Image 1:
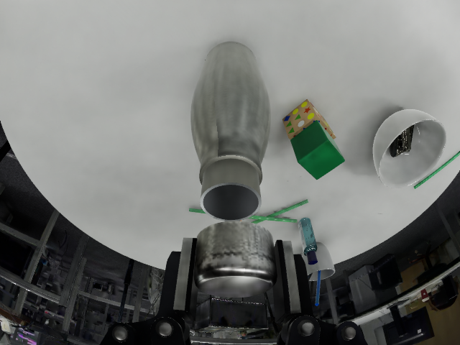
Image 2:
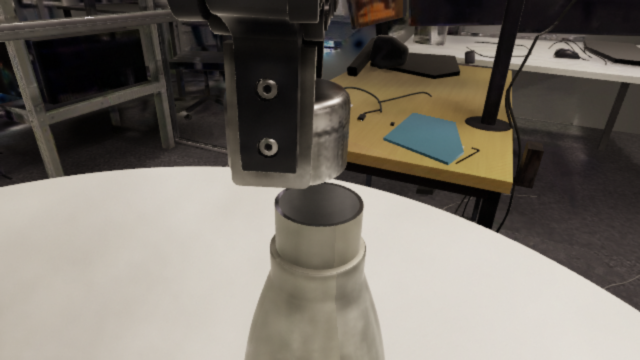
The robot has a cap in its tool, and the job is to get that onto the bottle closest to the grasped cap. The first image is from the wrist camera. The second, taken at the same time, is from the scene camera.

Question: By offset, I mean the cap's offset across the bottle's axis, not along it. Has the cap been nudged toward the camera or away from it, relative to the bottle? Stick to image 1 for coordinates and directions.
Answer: Away from it

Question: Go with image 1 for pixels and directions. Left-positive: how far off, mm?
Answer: -1.8 mm

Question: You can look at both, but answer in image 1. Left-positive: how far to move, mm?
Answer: 1.8 mm
